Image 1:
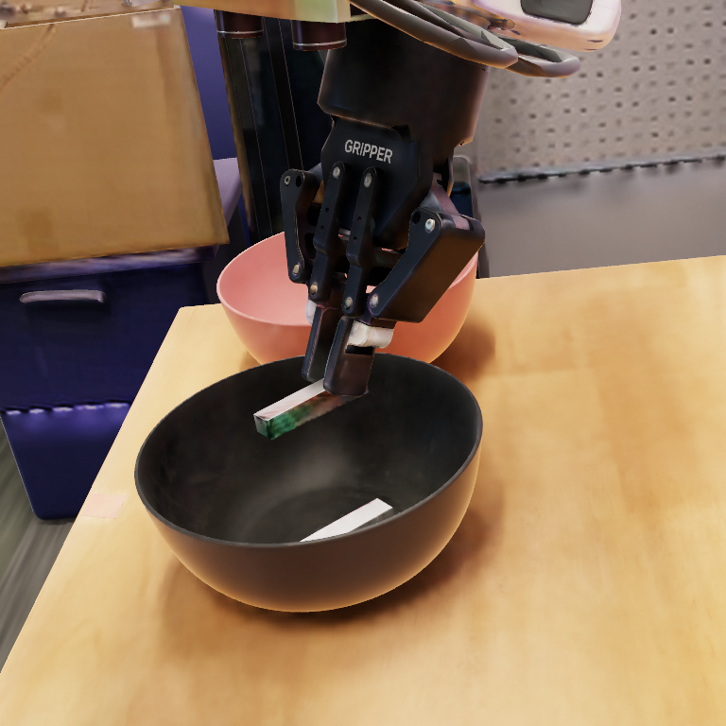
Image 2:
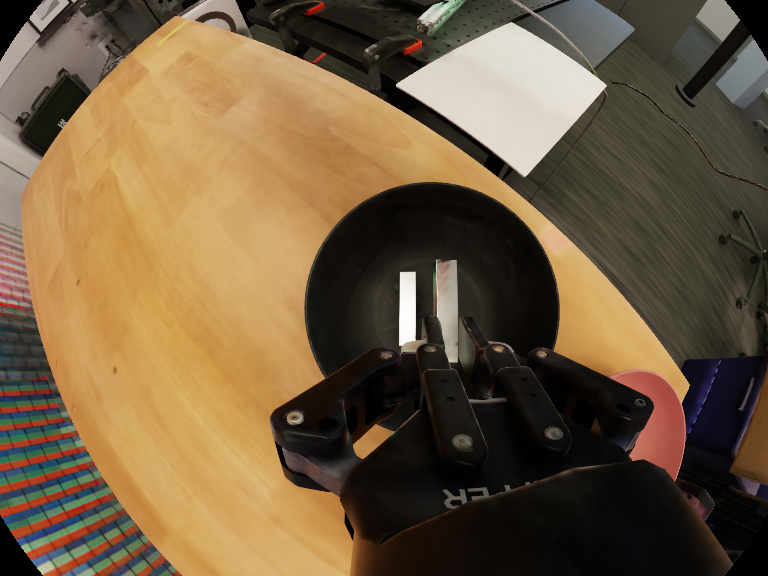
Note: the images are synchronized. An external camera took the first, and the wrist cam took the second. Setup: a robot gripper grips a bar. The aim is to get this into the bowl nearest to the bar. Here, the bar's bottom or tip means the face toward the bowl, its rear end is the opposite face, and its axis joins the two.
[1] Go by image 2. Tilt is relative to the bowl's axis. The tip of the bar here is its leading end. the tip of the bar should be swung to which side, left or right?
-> right
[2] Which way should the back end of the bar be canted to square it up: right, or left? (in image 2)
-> It should be canted left.
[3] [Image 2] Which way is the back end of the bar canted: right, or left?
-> It's canted right.
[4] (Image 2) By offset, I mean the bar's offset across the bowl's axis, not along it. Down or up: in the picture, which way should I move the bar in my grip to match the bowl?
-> up
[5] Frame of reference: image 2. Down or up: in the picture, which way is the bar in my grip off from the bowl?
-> down
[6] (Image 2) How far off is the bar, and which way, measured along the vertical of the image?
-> 7 mm toward the bottom
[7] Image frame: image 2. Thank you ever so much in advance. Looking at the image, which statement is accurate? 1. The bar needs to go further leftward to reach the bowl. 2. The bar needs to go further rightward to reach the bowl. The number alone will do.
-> 1
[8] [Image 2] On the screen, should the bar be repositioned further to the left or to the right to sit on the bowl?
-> It should be repositioned further to the left.
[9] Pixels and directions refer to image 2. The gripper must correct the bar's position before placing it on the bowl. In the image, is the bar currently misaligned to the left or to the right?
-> To the right
